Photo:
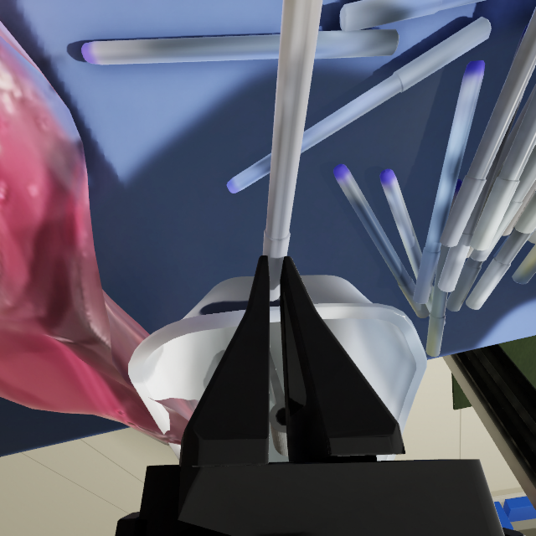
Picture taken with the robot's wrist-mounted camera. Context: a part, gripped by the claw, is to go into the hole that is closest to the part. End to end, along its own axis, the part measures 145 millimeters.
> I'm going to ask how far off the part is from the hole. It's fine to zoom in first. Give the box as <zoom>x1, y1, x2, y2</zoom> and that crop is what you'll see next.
<zoom>130, 190, 440, 500</zoom>
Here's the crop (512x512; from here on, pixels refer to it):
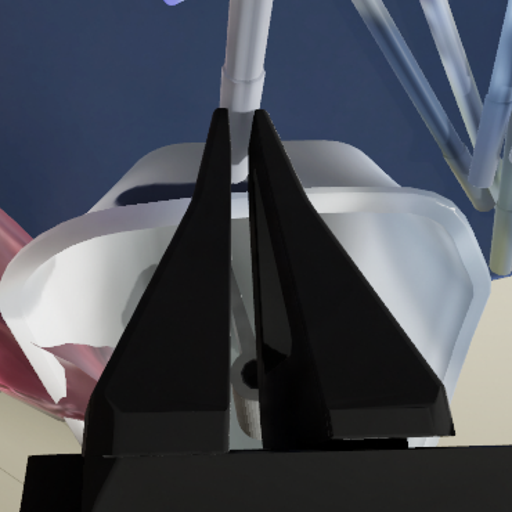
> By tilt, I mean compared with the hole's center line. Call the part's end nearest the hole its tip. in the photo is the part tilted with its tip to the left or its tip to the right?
left
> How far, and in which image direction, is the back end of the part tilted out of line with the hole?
8° to the right
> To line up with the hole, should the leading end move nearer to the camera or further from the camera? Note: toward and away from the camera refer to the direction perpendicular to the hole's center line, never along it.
nearer
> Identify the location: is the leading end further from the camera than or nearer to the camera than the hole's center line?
further
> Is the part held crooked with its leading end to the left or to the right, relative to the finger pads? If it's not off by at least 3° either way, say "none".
none
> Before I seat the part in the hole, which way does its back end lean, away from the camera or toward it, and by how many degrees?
Toward the camera, by 14 degrees.
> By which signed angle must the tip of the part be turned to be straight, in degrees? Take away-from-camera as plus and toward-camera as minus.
-14°
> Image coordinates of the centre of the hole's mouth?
[256, 373]
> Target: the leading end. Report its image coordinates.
[232, 172]
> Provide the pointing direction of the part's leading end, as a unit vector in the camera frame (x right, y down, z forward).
[-0.06, 0.66, 0.75]
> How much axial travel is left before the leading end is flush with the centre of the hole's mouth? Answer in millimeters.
109 mm
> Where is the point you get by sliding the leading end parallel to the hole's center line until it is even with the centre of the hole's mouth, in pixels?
[256, 368]
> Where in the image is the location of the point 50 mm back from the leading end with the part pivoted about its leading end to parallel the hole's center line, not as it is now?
[212, 19]
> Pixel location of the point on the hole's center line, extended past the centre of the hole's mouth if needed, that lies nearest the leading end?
[231, 178]
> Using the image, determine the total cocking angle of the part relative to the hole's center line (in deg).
16°
